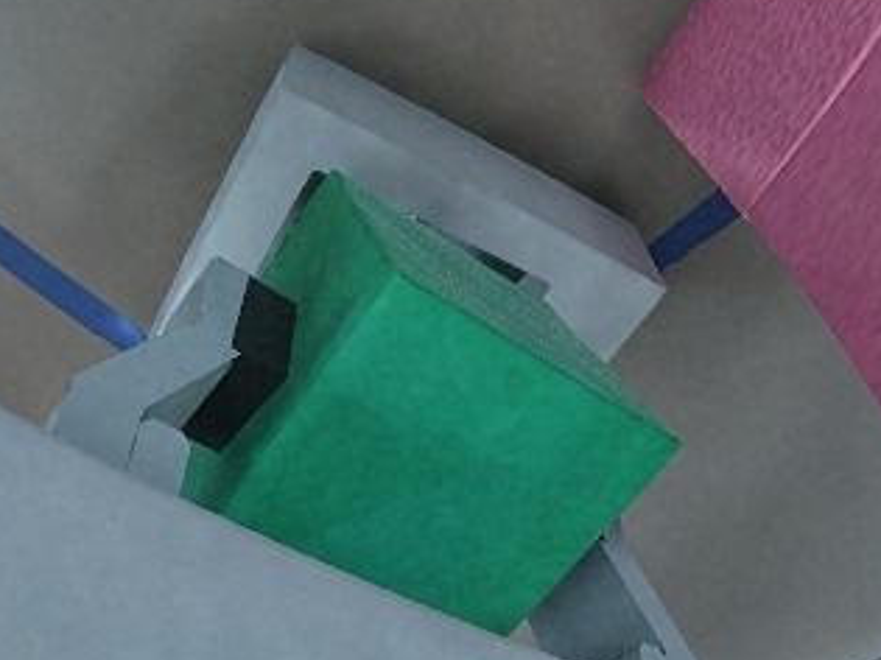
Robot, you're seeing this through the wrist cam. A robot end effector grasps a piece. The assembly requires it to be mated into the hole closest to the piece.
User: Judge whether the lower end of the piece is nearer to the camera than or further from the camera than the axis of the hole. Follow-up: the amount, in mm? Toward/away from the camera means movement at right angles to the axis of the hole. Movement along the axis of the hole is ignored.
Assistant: 10 mm nearer
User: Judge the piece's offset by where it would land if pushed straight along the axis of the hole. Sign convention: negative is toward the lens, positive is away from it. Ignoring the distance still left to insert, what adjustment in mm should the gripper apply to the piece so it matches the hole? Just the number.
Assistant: 10
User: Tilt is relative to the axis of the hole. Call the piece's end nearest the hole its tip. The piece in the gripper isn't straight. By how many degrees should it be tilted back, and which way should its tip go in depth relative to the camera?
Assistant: 12°, tip toward the camera
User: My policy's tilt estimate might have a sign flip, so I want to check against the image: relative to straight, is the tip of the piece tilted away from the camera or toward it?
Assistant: The tip is tilted away from the camera.
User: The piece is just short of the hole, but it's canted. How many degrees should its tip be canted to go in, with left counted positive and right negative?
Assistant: -8°
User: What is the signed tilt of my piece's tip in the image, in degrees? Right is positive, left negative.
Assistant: -8°
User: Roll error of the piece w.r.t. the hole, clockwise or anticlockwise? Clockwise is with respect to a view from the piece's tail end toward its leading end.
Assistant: Clockwise
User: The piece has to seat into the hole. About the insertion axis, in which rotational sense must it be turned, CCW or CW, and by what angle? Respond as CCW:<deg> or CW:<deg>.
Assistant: CCW:7
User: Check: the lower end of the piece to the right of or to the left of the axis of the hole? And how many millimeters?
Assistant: 1 mm left
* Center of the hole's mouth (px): (366, 336)
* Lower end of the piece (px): (363, 359)
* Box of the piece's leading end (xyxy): [172, 165, 551, 519]
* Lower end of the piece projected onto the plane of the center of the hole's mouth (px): (364, 294)
